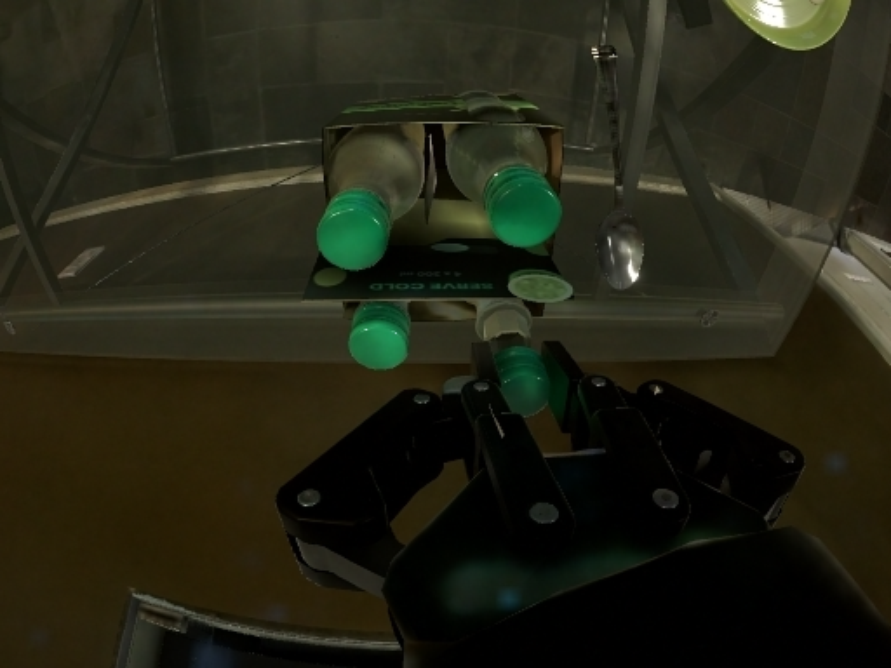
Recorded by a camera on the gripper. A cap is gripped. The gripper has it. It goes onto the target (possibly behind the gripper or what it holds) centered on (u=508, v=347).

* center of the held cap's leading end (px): [514, 369]
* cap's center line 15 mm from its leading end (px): [520, 395]
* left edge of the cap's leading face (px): [484, 376]
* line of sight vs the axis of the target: 44 deg
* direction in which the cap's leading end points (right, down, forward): [-0.03, -0.60, 0.80]
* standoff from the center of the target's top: 9 mm
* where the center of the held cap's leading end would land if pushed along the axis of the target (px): [510, 354]
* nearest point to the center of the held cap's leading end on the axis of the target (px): [512, 362]
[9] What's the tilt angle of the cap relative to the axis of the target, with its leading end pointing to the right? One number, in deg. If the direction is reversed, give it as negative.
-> -1
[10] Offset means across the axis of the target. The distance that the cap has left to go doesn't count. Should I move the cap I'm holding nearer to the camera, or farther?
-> I should move it nearer.
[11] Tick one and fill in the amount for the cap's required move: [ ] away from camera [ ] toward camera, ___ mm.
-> Toward camera, 4 mm
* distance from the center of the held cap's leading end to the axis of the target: 4 mm
